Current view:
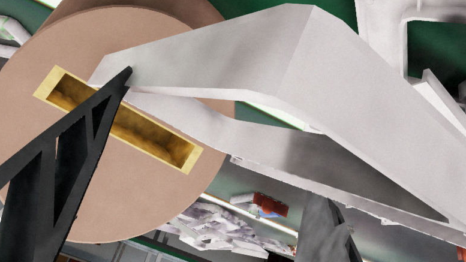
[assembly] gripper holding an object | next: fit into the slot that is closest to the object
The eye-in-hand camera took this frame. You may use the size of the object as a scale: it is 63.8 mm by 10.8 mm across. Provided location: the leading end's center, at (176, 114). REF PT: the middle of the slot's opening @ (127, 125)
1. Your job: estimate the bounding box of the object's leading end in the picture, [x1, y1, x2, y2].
[85, 55, 246, 164]

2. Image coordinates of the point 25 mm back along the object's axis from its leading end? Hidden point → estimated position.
(208, 121)

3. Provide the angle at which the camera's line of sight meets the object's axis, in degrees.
23°

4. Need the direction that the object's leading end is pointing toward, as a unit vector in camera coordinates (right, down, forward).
[-0.56, 0.09, 0.83]

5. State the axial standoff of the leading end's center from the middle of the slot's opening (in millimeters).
30.7 mm

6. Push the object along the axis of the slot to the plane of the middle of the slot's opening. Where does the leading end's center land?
(156, 97)

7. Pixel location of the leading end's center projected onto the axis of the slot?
(142, 149)

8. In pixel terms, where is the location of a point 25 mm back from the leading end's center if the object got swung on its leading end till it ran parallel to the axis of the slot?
(200, 135)

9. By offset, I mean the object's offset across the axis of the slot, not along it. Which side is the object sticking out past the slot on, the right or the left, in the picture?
right

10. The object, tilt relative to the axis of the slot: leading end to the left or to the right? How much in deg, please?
Left, 7°

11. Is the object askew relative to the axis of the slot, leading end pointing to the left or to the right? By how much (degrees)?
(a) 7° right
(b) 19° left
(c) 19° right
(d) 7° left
d

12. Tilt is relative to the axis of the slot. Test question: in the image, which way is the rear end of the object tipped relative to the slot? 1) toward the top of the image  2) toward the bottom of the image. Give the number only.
1

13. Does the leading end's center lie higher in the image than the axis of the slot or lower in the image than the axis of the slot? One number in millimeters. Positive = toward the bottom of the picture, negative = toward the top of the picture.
-10.5

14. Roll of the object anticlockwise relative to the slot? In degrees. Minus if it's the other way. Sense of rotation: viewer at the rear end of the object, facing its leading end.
1

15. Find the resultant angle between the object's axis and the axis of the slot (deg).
11°
